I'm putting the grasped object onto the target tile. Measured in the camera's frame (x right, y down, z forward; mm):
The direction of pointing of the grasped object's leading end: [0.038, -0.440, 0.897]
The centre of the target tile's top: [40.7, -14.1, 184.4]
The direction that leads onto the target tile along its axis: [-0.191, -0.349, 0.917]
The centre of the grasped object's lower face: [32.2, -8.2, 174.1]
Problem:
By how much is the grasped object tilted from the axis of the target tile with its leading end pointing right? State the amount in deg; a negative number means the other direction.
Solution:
13
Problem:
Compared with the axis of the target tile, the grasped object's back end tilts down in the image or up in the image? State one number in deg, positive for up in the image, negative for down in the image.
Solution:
-5
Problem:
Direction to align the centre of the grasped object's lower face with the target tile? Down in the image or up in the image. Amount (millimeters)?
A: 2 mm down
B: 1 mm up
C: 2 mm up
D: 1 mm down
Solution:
C
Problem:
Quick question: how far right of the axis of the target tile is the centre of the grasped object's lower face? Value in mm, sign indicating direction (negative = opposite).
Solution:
-11
